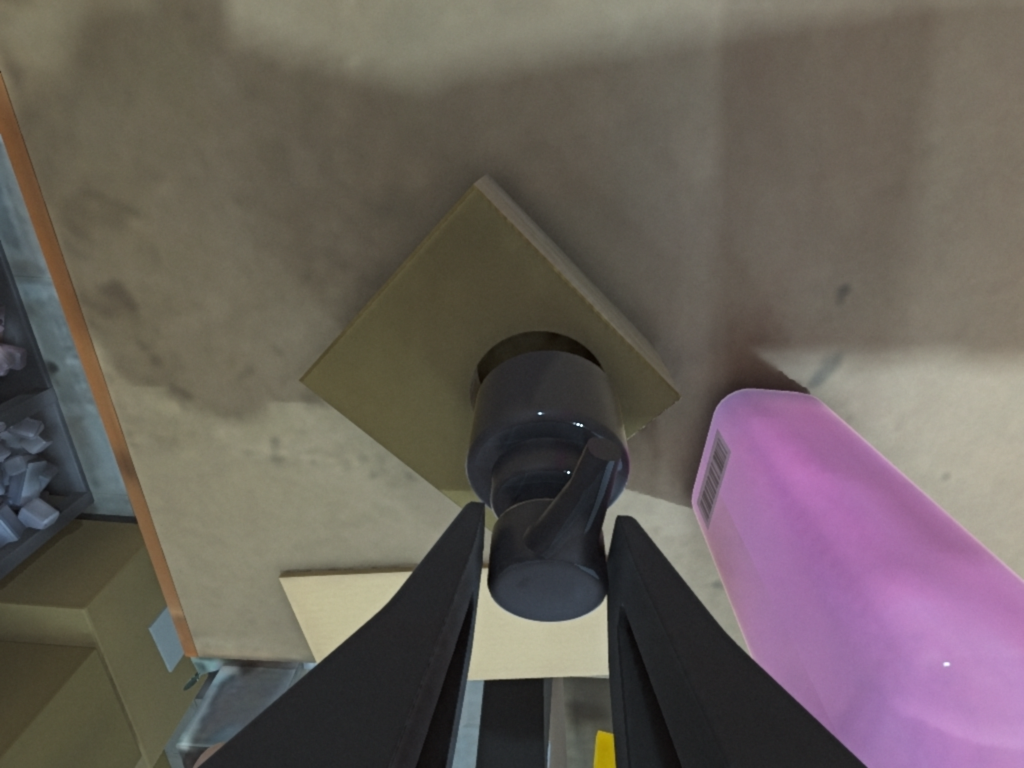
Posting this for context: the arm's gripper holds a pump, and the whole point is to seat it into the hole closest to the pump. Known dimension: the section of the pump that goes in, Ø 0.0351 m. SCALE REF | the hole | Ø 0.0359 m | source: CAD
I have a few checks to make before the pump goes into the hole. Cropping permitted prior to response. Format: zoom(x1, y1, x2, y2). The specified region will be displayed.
zoom(290, 250, 720, 680)
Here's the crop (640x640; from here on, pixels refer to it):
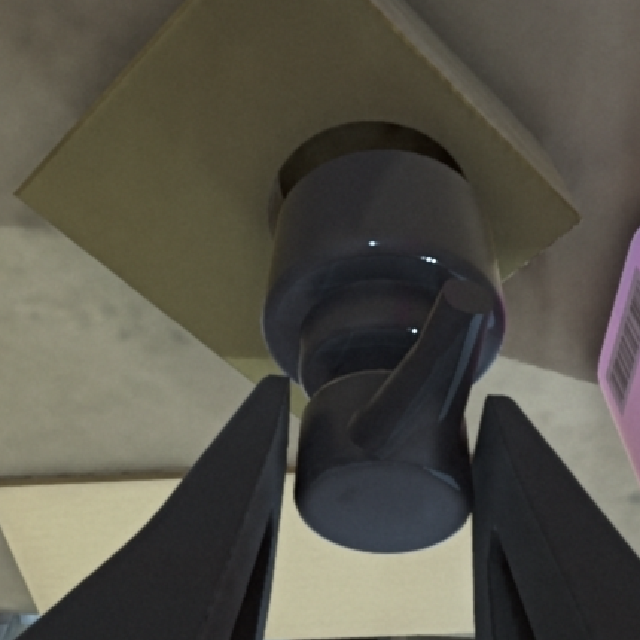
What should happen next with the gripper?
Tilt the pump's back end 11° nearer to the camera, pivoting on its leading end. Shift the pump 2.0 mm to the left. Then guide it straight in.
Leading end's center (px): (382, 238)
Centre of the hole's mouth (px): (370, 217)
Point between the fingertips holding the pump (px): (382, 420)
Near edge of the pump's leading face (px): (380, 149)
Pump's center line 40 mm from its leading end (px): (383, 443)
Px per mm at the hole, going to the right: 5.7
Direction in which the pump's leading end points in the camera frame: [0.05, -0.60, 0.80]
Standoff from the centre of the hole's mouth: 7.8 mm
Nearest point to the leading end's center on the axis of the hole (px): (370, 238)
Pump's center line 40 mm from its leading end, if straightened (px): (388, 398)
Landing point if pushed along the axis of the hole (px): (381, 217)
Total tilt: 11°
